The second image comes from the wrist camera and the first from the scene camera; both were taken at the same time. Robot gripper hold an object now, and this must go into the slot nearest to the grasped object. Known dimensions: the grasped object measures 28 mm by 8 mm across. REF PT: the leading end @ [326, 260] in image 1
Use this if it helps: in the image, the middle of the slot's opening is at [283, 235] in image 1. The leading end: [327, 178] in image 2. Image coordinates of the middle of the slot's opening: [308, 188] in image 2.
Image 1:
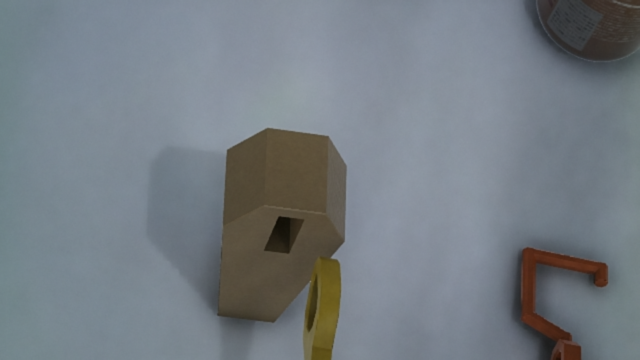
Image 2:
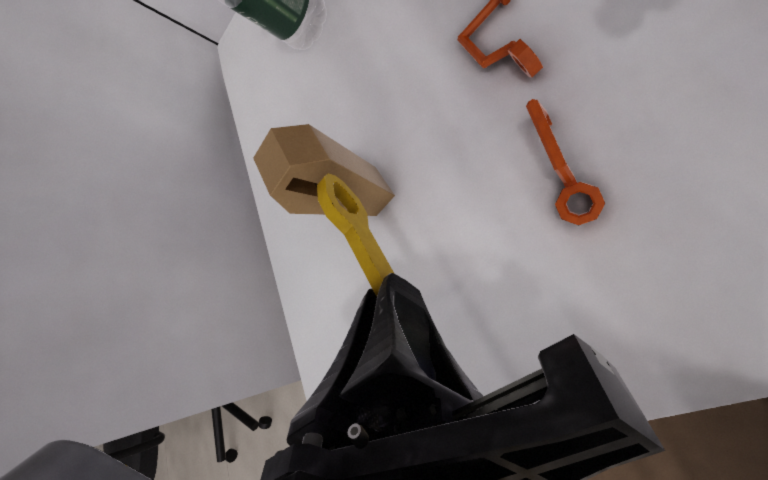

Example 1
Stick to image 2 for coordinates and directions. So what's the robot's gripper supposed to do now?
Tilt the object's tail end 3 degrees toward the viewer, pivoting on its leading end. Move the object 13 mm to the left and 11 mm away from the viewer. Then guide it straight in.

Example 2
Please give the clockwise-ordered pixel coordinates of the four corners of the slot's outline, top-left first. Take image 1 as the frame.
[278, 216], [304, 219], [288, 253], [263, 250]

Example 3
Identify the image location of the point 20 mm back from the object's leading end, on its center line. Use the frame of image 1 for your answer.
[322, 306]

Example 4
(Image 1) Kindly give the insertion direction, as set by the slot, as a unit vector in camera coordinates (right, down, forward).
[0.03, -0.87, 0.49]

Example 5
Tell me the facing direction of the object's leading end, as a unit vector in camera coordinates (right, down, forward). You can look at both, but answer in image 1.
[0.08, -0.88, 0.47]

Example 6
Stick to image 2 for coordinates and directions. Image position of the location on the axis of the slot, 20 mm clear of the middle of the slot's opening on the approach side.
[320, 210]

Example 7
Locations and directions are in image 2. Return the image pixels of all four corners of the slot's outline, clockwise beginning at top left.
[293, 177], [330, 186], [322, 197], [284, 189]

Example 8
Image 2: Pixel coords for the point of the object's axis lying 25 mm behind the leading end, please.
[344, 209]

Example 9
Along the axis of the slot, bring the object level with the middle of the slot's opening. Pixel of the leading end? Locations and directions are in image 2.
[321, 167]

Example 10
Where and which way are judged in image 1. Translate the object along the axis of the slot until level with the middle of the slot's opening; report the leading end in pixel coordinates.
[327, 239]

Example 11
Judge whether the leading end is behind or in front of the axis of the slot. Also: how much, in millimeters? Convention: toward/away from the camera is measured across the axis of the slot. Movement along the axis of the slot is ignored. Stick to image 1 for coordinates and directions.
2 mm behind
